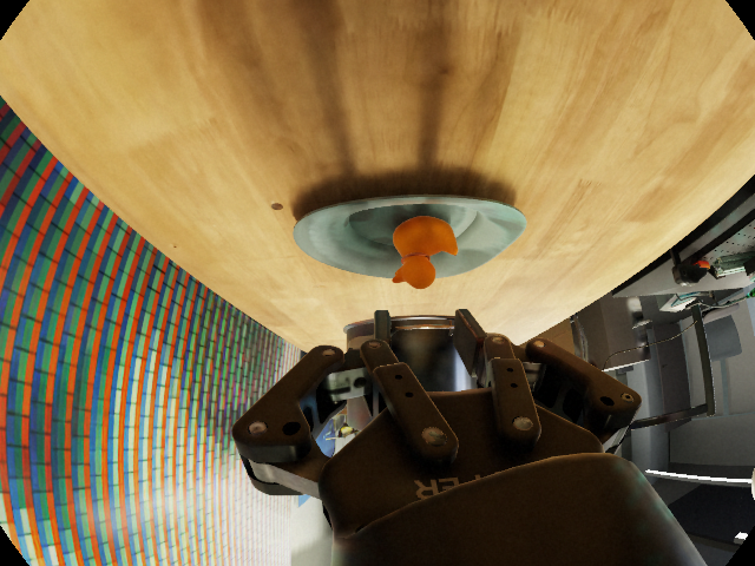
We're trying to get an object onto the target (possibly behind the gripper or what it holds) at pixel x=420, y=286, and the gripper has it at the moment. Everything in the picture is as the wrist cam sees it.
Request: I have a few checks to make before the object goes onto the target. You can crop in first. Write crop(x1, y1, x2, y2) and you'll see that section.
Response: crop(310, 210, 540, 440)
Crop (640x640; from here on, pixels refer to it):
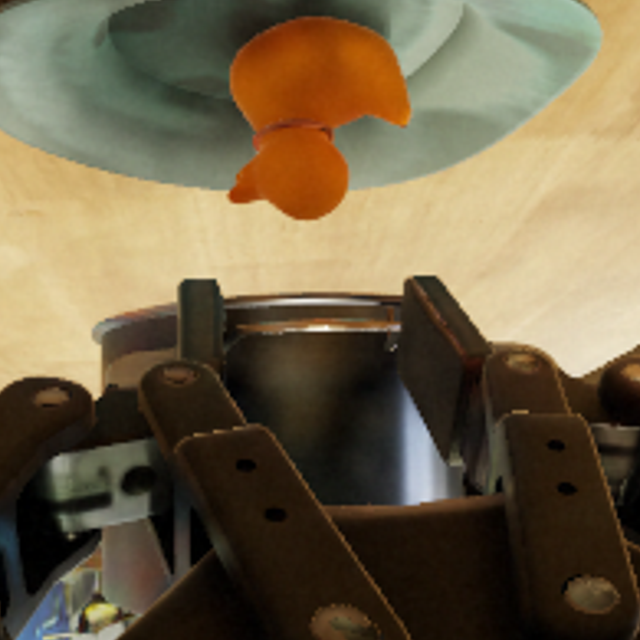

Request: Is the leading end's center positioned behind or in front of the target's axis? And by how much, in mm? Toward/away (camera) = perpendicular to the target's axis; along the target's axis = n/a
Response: Hard to tell from this view: somewhere between 4.0 mm behind and 14.0 mm behind. I'd look again from closer, or from another side.

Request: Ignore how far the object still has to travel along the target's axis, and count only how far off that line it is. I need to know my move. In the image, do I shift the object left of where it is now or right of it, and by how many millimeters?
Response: Right of it, 9.8 mm

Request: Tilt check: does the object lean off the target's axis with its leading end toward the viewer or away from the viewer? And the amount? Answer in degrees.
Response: Toward, 4°

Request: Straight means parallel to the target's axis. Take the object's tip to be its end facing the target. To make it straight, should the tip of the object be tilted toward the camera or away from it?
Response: The tip should be tilted 4° away from the camera.

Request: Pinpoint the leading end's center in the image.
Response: (277, 329)

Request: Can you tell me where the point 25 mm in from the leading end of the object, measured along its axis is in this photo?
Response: (280, 426)

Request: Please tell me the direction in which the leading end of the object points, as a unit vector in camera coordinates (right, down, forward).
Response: [-0.02, -0.95, 0.31]

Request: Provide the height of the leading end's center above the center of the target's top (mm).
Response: 28.0 mm

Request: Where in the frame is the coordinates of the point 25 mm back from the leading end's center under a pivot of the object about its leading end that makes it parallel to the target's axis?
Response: (281, 425)

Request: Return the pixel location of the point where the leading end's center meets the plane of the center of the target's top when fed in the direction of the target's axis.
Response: (271, 228)
